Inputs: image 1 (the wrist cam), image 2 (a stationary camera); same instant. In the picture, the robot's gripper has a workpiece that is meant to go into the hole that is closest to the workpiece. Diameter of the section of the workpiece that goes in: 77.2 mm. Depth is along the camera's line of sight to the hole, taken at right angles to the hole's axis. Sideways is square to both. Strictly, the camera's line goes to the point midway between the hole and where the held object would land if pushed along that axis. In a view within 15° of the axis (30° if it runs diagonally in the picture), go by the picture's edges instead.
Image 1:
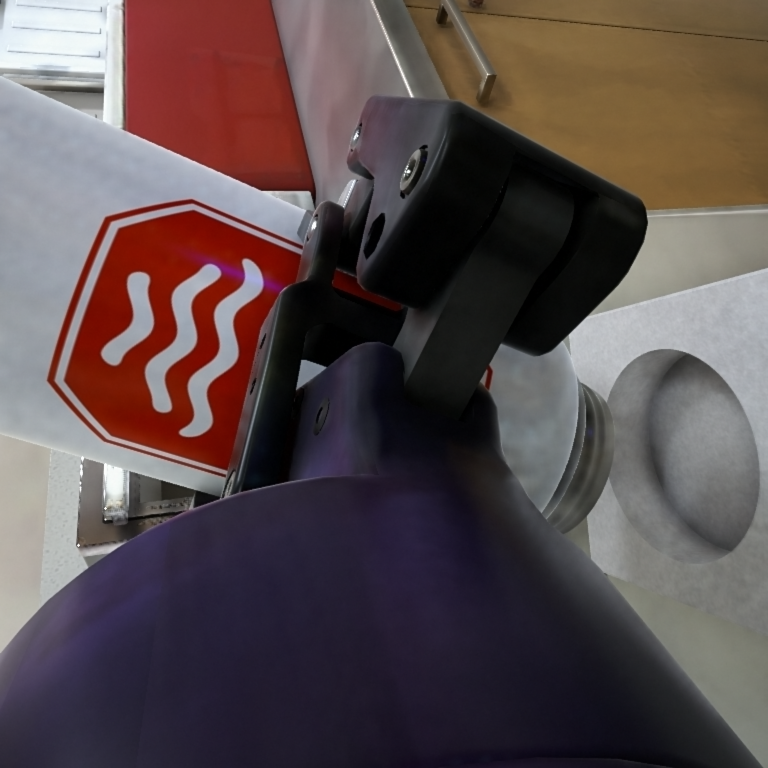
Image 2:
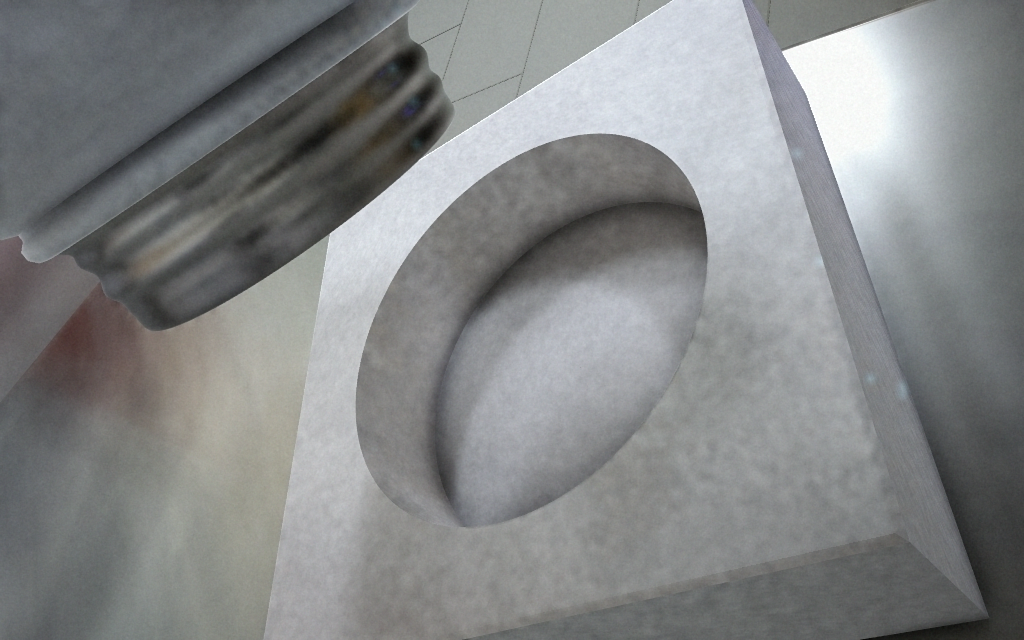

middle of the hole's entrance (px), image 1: x=668, y=454
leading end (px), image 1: x=560, y=461
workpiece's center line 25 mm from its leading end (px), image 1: x=502, y=440
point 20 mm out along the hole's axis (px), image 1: x=621, y=460
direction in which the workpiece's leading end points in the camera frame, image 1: [0.90, 0.33, 0.29]
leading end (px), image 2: x=303, y=213
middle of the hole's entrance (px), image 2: x=507, y=312
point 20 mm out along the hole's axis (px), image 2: x=432, y=256
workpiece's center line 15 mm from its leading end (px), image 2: x=240, y=130
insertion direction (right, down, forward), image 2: [0.61, 0.46, 0.65]
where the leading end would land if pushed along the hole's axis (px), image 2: x=465, y=325
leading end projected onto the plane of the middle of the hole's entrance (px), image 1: x=649, y=449
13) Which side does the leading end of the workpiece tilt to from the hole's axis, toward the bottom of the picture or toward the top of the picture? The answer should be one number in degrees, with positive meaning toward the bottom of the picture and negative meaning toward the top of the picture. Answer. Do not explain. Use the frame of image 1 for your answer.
23.0
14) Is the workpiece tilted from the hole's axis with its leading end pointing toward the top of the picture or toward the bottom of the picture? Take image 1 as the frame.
down
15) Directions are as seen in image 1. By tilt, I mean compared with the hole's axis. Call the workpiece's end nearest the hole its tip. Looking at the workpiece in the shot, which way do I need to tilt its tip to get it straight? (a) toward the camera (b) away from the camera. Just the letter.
a
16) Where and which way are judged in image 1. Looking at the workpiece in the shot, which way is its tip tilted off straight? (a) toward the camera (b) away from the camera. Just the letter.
b
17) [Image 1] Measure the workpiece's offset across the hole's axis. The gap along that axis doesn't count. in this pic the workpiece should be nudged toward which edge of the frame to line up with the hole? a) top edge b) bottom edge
b
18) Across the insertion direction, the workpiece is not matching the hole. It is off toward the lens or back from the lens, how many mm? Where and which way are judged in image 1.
Back from the lens, 9.6 mm.
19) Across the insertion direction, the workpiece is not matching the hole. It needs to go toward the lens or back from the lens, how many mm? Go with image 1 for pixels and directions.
Toward the lens, 9.6 mm.
